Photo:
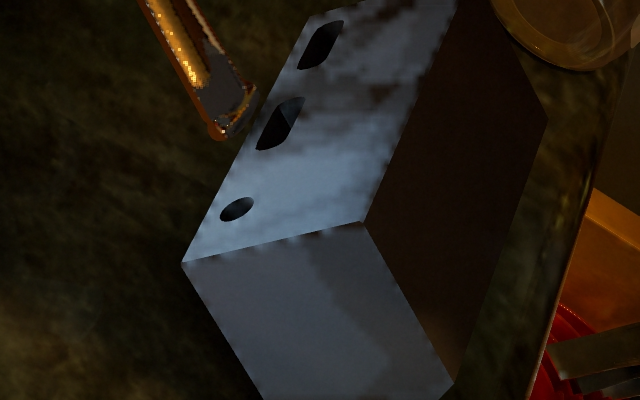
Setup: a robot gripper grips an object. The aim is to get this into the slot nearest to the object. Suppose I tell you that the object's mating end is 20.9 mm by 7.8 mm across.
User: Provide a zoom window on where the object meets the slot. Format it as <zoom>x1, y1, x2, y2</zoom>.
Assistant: <zoom>170, 10, 360, 200</zoom>
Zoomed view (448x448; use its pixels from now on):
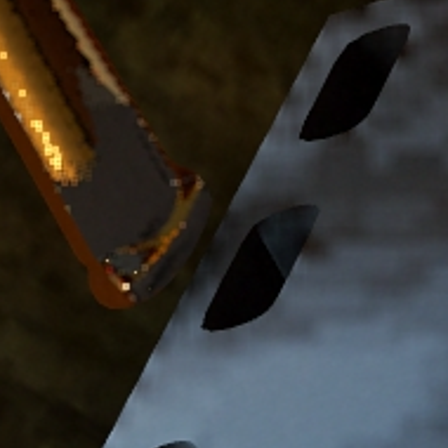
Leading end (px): [166, 267]
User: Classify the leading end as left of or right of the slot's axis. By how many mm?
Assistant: Left, 8.7 mm
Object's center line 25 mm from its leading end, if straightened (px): [56, 80]
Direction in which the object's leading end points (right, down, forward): [0.44, 0.78, 0.44]
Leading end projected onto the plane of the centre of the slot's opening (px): [174, 281]
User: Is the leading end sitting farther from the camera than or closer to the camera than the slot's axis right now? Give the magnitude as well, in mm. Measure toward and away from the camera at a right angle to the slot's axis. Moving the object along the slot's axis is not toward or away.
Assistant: Farther, 8.0 mm
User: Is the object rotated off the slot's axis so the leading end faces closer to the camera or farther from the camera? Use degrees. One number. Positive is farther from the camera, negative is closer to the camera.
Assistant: -1
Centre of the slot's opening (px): [260, 267]
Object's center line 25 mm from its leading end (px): [57, 78]
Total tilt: 1 degree
